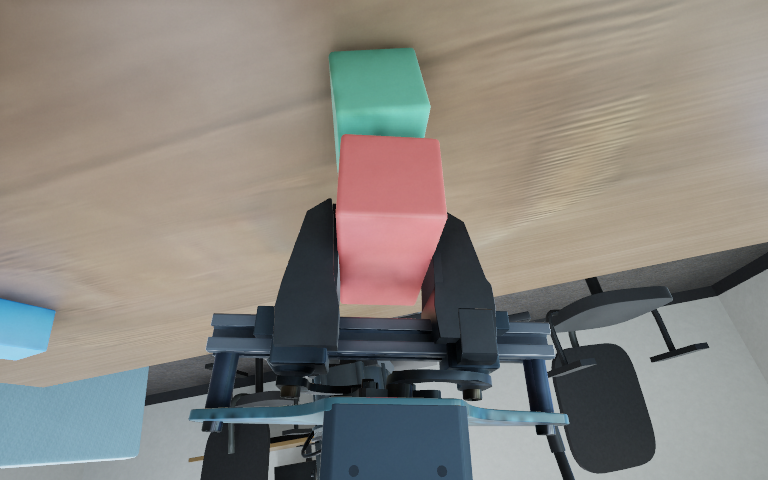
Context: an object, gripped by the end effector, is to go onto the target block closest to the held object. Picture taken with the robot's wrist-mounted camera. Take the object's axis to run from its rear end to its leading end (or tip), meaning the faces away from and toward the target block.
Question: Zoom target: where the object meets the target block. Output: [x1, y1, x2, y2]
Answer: [290, 70, 550, 330]
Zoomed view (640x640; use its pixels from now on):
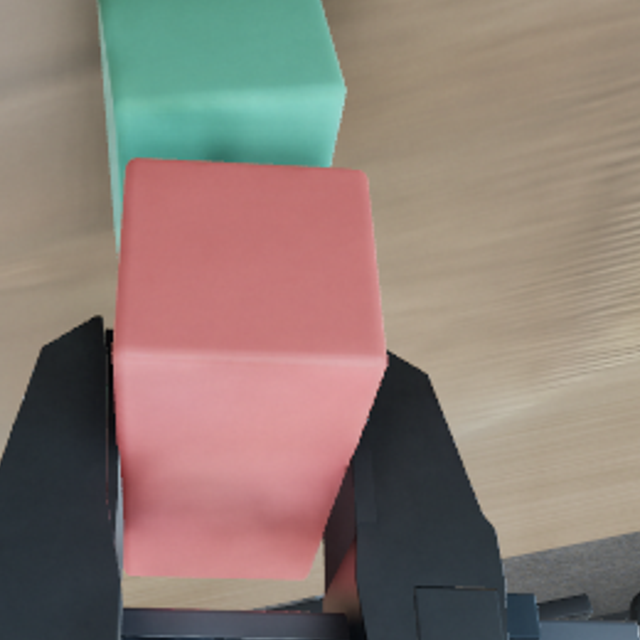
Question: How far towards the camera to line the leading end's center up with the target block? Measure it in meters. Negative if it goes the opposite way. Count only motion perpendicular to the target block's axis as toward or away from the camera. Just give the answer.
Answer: -0.0006
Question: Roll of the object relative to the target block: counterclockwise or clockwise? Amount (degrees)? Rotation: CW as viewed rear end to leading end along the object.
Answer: Clockwise, 1.4°
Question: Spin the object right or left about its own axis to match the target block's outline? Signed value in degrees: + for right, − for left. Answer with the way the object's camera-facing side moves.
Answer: -1.4
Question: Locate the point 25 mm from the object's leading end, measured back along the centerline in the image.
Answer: [230, 463]
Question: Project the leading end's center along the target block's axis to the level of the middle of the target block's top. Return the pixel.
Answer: [217, 248]
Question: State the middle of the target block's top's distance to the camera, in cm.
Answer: 15.2 cm
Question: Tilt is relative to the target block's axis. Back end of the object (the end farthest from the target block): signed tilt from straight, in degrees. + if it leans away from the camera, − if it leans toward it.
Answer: -4.5°
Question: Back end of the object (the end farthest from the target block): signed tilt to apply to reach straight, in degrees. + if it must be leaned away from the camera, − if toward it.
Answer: 4.5°
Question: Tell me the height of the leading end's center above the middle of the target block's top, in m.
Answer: 0.0119 m
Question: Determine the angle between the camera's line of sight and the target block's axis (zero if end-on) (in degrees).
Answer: 53.1°
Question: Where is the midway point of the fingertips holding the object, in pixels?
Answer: [229, 393]
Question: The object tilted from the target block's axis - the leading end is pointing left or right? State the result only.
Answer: Right
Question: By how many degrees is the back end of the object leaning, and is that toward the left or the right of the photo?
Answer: 8.0°, toward the left.
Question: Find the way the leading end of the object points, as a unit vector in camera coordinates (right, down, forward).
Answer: [-0.01, -0.86, 0.52]
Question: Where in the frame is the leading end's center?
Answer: [229, 313]
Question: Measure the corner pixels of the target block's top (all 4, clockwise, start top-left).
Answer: [112, 106], [351, 89], [297, 347], [130, 364]
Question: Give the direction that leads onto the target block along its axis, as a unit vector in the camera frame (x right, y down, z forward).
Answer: [-0.15, -0.88, 0.46]
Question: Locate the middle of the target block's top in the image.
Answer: [222, 250]
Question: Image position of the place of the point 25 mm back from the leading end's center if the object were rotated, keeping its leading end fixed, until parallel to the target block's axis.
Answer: [257, 466]
